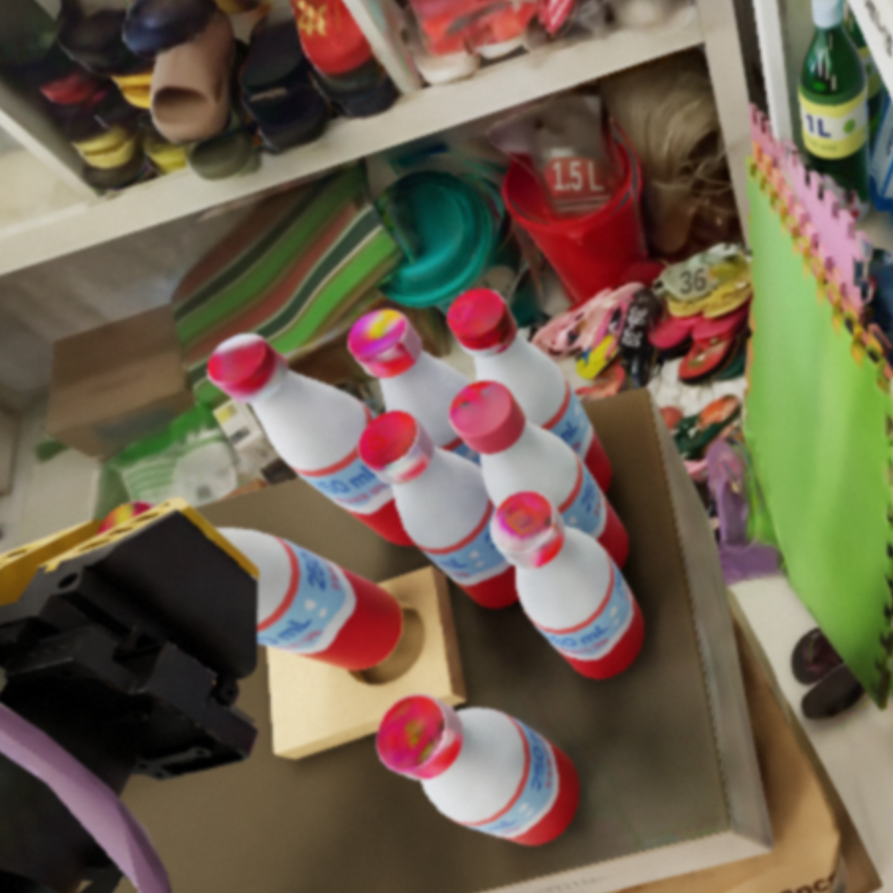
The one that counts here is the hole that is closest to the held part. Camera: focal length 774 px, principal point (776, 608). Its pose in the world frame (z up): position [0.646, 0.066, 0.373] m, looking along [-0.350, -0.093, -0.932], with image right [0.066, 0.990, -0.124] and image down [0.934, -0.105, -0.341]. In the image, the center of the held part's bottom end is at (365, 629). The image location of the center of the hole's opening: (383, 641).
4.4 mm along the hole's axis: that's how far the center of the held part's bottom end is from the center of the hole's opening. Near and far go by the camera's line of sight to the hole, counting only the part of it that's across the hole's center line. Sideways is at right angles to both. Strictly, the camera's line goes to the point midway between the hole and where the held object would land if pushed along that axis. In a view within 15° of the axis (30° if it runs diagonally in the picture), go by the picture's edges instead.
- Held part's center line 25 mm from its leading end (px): (334, 616)
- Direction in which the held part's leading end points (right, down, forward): [0.11, 0.27, 0.96]
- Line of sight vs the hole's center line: 38°
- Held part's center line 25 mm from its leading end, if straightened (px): (334, 613)
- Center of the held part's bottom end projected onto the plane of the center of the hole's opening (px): (370, 631)

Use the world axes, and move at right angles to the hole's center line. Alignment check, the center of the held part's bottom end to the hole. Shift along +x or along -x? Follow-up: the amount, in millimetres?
6.7 mm +x

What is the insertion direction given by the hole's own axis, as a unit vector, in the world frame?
[0.00, 0.00, -1.00]

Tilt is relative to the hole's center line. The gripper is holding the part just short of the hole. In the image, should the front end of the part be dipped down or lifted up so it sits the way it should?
down

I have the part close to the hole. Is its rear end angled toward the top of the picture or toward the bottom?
Bottom

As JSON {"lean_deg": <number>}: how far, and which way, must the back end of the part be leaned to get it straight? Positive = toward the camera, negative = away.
{"lean_deg": -3}

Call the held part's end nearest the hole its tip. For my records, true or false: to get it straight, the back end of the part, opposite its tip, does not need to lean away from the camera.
False

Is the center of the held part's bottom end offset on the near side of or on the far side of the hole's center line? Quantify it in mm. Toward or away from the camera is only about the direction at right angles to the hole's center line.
10.3 mm to the far side

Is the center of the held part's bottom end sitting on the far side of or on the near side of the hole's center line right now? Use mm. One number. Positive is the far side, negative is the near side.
10.3

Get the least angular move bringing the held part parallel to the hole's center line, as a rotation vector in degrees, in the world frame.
[0, -4, 0]
